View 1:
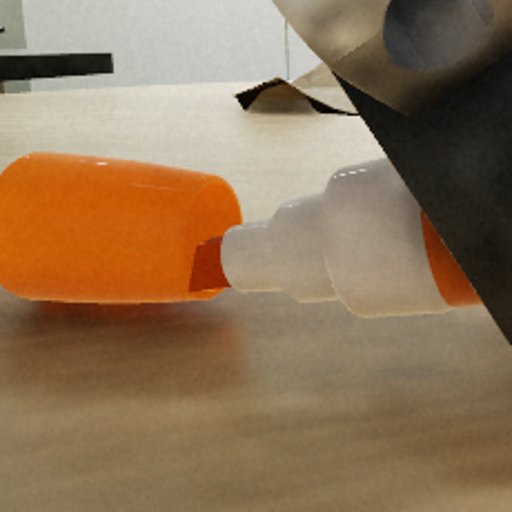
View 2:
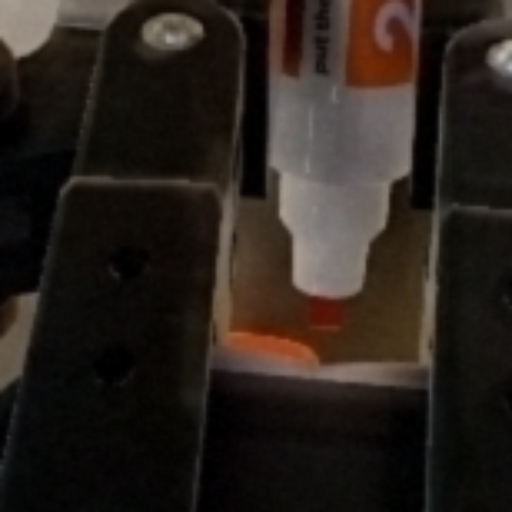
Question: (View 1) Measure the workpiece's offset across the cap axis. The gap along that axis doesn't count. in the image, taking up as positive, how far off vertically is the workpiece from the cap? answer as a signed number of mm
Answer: -4 mm

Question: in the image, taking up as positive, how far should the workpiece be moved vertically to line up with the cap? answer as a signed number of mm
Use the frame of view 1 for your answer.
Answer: +4 mm

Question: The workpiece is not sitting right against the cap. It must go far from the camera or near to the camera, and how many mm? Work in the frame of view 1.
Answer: Far from the camera, by 7 mm.

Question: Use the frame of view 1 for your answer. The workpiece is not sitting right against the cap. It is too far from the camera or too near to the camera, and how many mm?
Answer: Too near to the camera, by 7 mm.

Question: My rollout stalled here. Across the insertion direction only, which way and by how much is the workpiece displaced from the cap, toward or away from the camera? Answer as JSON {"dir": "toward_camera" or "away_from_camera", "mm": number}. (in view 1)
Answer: {"dir": "toward_camera", "mm": 7}

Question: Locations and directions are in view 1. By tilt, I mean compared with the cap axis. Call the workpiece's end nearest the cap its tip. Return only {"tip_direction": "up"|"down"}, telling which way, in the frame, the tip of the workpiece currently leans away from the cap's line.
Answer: {"tip_direction": "down"}

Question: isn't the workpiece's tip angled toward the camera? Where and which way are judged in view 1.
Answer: no

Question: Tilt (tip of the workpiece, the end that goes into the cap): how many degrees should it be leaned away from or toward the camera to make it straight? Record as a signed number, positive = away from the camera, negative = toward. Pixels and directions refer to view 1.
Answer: -4°
